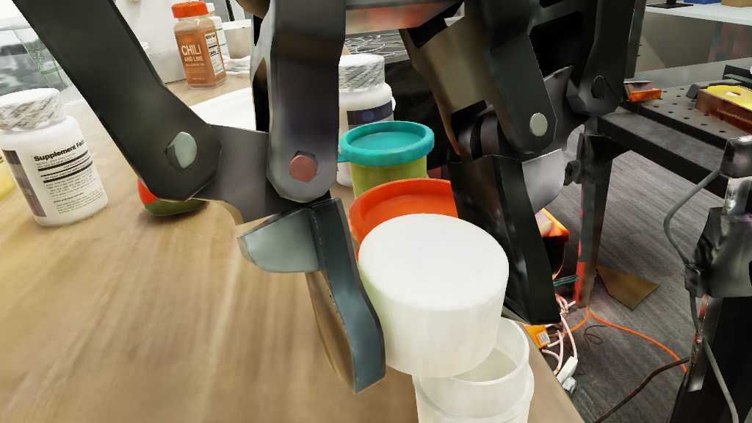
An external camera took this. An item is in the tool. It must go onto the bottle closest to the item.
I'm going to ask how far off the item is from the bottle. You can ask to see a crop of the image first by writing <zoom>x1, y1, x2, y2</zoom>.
<zoom>270, 93, 600, 423</zoom>
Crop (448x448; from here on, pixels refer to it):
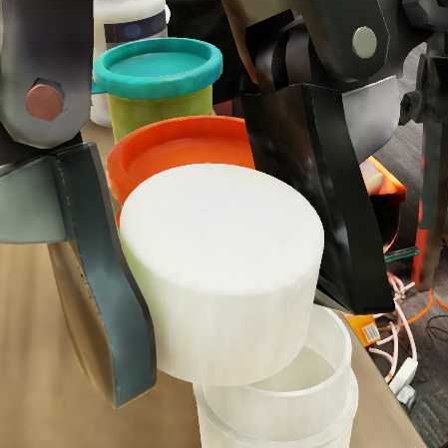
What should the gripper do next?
Swing the item's back end 7° left and 4° away from the camera, pivoting on its bottom. Shift the item 11 mm right and 12 mm away from the camera. Then guide it straight on.
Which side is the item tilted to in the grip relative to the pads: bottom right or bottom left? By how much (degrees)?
1° left
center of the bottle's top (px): (274, 336)
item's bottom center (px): (211, 306)
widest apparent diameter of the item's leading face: 192 px
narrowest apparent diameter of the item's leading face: 141 px
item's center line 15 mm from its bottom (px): (218, 240)
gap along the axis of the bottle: 18 mm
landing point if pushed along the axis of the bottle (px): (215, 379)
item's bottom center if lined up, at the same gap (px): (275, 265)
